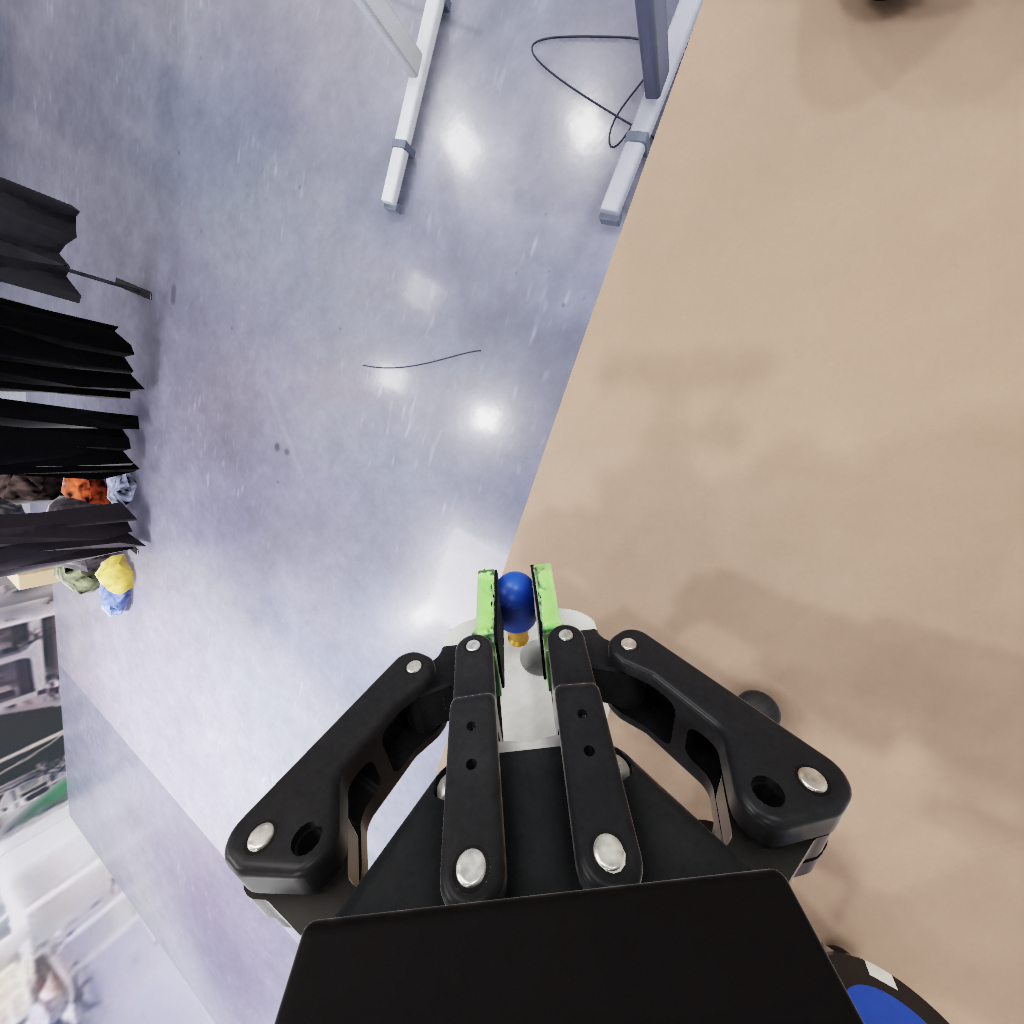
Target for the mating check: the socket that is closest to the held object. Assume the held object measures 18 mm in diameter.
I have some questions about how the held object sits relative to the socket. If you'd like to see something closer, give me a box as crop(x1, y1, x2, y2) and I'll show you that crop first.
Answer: crop(420, 540, 590, 710)
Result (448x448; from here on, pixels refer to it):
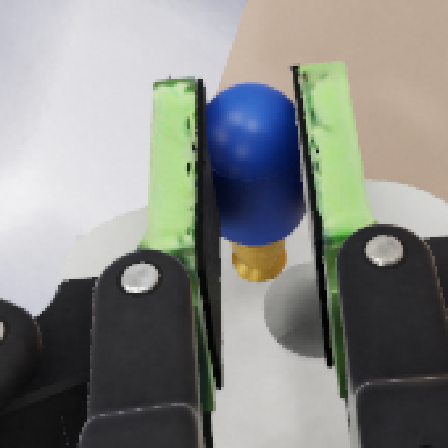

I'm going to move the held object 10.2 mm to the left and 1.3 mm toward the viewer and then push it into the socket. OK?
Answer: Not yet. That move goes the wrong way. Move the held object 10.2 mm to the right and 1.3 mm toward the viewer. Then slide it straight in.

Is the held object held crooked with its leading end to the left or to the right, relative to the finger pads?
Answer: left
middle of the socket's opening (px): (315, 308)
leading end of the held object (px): (259, 263)
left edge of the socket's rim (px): (262, 308)
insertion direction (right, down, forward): [0.04, 0.79, 0.62]
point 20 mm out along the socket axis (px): (315, 245)
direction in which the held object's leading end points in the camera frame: [0.05, 0.79, 0.61]
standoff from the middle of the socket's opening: 12.9 mm
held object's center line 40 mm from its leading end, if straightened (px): (251, 117)
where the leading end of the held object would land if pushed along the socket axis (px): (261, 302)
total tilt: 1 degree
